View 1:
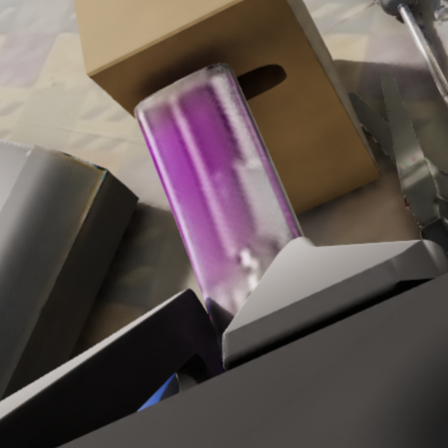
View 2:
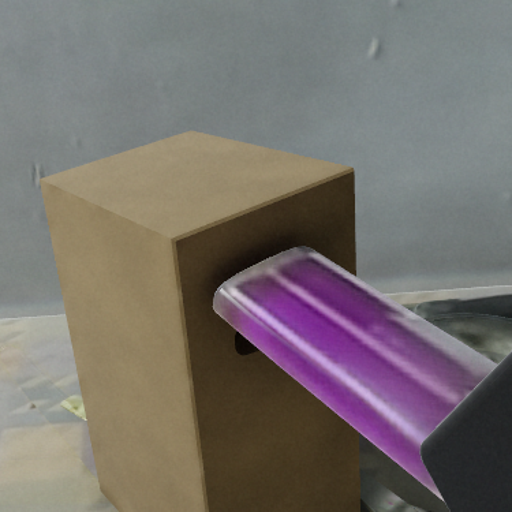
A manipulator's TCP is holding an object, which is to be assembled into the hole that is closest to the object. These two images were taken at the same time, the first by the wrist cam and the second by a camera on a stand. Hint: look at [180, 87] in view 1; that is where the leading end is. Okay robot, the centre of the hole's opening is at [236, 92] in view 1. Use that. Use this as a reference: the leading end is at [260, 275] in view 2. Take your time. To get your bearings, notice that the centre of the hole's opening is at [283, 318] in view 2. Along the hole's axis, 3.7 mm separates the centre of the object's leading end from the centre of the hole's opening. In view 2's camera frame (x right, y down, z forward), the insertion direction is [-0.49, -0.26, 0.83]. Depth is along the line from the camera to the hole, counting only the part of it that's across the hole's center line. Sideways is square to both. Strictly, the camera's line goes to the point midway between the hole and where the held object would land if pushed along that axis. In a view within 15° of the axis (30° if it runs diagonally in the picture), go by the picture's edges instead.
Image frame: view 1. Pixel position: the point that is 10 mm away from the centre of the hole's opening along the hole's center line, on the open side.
[246, 125]

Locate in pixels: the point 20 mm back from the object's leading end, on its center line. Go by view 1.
[211, 168]

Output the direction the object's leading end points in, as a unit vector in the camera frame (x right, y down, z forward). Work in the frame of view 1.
[-0.38, -0.88, 0.29]

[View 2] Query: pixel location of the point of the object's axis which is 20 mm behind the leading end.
[347, 338]

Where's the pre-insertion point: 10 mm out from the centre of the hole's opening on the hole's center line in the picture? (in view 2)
[322, 337]

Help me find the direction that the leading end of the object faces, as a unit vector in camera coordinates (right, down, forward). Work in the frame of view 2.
[-0.52, -0.47, 0.71]

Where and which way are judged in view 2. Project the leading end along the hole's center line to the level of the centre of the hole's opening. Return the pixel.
[246, 269]

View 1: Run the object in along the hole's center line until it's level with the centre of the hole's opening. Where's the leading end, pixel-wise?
[177, 74]

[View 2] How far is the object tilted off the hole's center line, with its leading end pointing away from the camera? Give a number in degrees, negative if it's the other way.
-10

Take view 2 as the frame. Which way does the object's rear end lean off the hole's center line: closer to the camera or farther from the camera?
farther

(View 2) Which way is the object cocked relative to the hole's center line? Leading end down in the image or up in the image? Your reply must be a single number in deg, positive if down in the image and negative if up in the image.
-10

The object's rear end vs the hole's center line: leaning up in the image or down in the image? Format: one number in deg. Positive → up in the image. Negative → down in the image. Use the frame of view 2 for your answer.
-10

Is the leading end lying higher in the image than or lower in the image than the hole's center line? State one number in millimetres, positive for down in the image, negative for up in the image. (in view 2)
-5.4

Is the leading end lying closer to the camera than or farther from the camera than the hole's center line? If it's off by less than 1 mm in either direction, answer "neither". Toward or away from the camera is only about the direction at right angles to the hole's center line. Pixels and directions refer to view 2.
closer

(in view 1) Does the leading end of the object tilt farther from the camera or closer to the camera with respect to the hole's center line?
closer

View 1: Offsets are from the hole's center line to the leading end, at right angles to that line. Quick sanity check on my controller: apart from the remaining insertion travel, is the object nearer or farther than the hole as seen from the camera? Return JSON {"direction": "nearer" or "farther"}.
{"direction": "nearer"}

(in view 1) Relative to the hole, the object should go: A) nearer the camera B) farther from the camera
B
